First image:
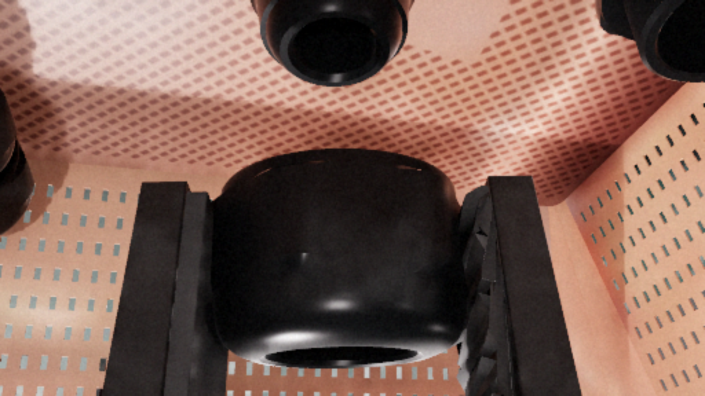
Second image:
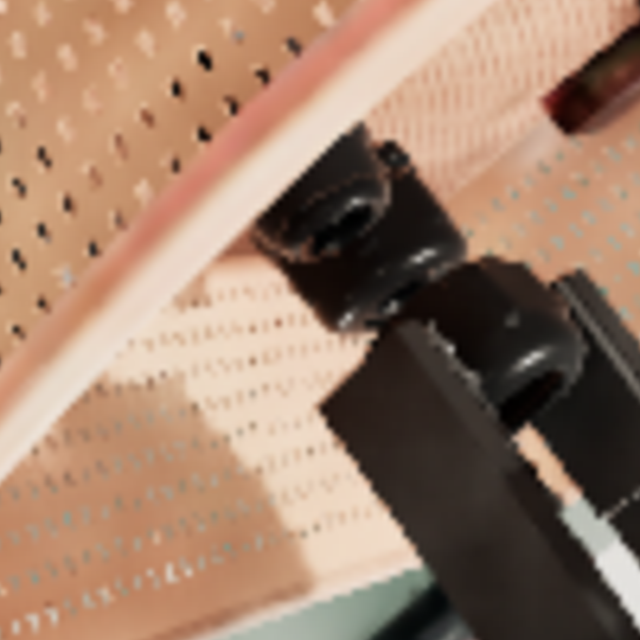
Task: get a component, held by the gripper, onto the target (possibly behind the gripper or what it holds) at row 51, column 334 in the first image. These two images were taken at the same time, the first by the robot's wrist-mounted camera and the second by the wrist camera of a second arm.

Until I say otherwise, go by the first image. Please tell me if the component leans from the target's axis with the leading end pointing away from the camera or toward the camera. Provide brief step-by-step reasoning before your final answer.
If it were straight, the component would be seen about 60° from end-on
It's seen about 69° from end-on
Its back end leans 69 - 60 = 9° away from the camera, so its leading end points toward the camera
So: toward
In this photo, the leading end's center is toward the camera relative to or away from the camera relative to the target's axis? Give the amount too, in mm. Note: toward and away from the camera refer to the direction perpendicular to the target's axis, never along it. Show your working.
The first image: leading end at (338,195), target at (334,51)
The second image: leading end at (433,321), target at (343,229)
Let g be the gap along the axis, d the offset away from the first image's camera, and s the offset to the right in the first image
s ≈ -0.2 mm
In the first image it looks 23.3 mm out along the axis: 0.75 g + 0.67 d = 23.3
In the second image it looks 26.0 mm out along the axis: 0.95 g - 0.21 d - 0.24 s = 26.0
Solving: g = 28.1 mm, d = 3.4 mm
So: away, 3.4 mm
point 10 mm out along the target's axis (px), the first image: (336,95)
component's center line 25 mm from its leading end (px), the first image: (341,348)
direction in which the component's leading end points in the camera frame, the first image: [-0.03, -0.94, 0.35]
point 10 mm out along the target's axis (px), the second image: (371,265)
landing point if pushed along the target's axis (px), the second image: (353,219)
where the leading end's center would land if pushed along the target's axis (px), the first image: (334,64)
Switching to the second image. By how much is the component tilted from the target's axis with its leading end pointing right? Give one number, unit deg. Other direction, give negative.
-7
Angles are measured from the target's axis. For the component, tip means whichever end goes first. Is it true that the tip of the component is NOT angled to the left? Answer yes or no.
no
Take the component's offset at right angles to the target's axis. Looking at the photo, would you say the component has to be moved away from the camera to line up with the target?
Yes
